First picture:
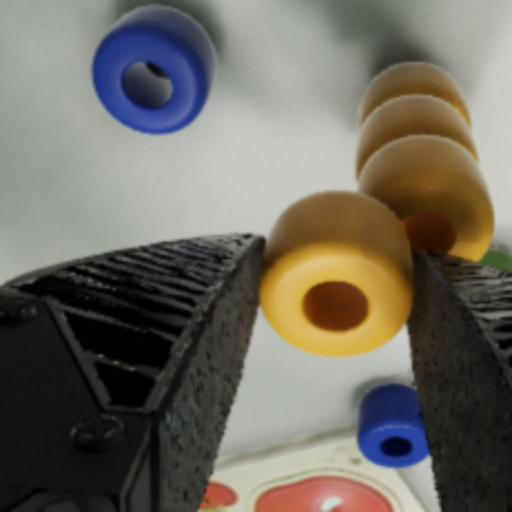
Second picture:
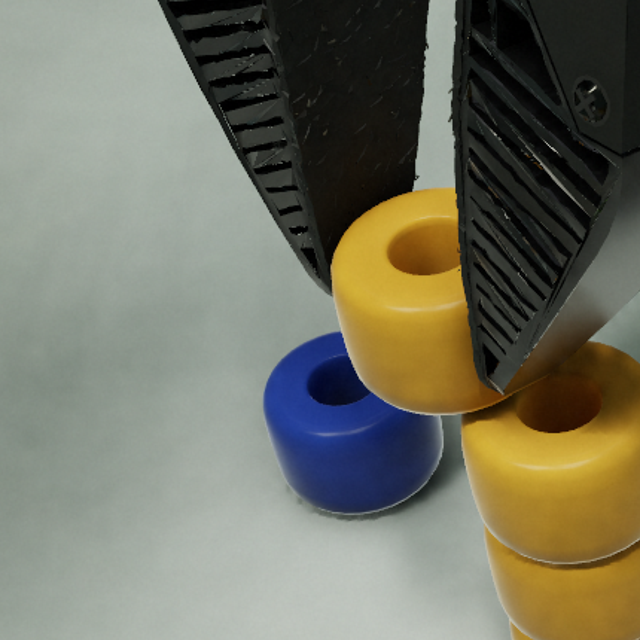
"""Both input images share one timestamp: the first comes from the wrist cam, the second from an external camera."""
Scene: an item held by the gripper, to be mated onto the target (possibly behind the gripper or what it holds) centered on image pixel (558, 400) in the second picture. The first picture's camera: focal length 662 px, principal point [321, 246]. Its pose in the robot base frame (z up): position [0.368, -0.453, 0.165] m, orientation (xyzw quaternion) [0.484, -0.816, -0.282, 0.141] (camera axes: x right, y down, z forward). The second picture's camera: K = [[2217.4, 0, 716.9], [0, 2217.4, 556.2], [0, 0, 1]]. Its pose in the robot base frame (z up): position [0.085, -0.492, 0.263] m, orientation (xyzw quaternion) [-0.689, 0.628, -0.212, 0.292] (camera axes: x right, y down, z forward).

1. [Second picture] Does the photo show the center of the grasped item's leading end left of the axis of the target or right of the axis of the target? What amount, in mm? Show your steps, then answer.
Leading end at [454, 353], target at [558, 400]
Gap along the axis ≈ 1.1 mm
Pushed straight on, it lands at [456, 359]
Its miss has a component of 92.4 px left
Scale that way ≈ 7.4 px/mm
Offset = 92.4 / 7.4 = 12.5 mm
Answer: Left, 12.5 mm
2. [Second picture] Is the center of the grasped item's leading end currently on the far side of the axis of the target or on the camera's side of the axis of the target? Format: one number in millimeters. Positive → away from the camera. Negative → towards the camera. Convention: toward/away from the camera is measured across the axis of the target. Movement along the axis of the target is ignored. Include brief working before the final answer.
The second picture: leading end at [454, 353], target at [558, 400]
The first picture: leading end at [338, 243], target at [425, 237]
Let g be the gap along the axis, d the offset away from the second picture's camera, and s the offset to the right in the second picture
s ≈ -12.5 mm
In the second picture it looks 8.7 mm out along the axis: 0.73 g + 0.68 d + 0.02 s = 8.7
In the first picture it looks -1.2 mm out along the axis: 0.59 g - 0.65 d - 0.47 s = -1.2
Solving: g = 1.1 mm, d = 11.9 mm
Answer: +11.9
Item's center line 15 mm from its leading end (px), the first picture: [335, 292]
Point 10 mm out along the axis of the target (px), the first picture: [430, 269]
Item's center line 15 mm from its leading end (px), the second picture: [436, 269]
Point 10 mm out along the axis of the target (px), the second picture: [548, 345]
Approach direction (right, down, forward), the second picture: [0.08, 0.67, 0.74]
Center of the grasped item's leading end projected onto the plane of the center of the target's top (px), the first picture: [338, 240]
